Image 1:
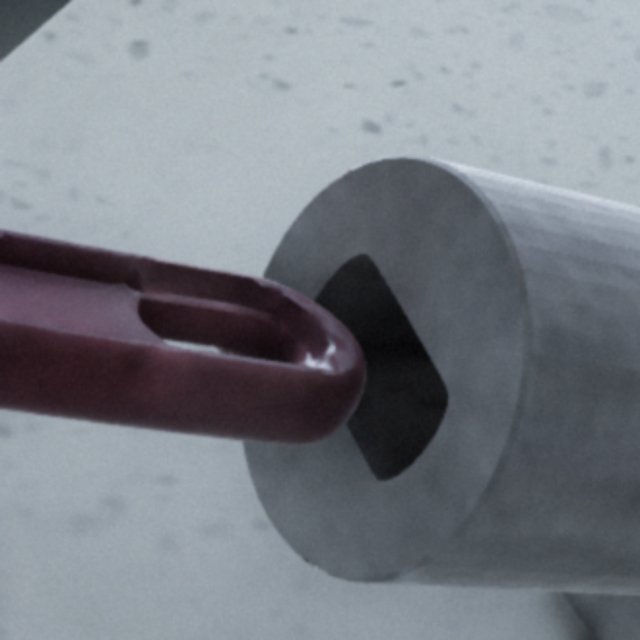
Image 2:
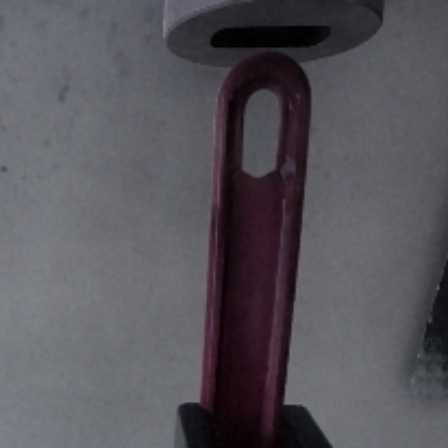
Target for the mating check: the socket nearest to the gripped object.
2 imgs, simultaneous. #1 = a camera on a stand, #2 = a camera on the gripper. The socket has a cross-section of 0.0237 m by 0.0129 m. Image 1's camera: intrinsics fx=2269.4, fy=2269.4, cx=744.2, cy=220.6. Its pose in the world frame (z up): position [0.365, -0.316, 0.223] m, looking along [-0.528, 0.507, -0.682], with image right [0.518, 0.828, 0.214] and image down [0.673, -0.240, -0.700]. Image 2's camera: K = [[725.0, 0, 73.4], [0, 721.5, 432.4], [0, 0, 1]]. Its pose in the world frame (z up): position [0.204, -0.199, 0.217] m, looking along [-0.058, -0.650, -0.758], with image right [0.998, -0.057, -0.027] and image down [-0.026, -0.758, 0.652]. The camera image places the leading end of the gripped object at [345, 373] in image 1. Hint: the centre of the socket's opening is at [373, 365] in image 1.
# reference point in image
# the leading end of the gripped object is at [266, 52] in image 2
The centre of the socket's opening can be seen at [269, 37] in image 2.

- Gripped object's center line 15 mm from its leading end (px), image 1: [221, 353]
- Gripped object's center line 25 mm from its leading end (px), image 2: [258, 178]
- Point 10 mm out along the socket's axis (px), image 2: [266, 90]
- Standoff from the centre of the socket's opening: 2.3 mm
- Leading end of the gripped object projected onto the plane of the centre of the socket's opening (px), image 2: [266, 40]
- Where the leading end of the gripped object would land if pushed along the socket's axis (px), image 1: [363, 375]
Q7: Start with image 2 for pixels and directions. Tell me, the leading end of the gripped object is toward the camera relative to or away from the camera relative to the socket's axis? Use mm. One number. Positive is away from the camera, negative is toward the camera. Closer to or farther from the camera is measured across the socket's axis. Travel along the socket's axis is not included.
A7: 1.6
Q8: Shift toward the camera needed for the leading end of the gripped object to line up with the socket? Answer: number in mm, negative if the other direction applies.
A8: 1.6
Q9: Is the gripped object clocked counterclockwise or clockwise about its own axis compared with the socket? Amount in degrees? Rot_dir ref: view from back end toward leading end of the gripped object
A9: 8 deg counterclockwise
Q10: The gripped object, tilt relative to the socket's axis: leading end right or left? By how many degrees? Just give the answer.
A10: 1 deg right
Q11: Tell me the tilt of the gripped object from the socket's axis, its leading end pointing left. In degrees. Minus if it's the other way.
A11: -1
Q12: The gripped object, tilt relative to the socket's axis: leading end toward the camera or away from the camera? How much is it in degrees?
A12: 1 deg away
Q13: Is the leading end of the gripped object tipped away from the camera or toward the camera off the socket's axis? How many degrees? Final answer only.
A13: 1 deg away
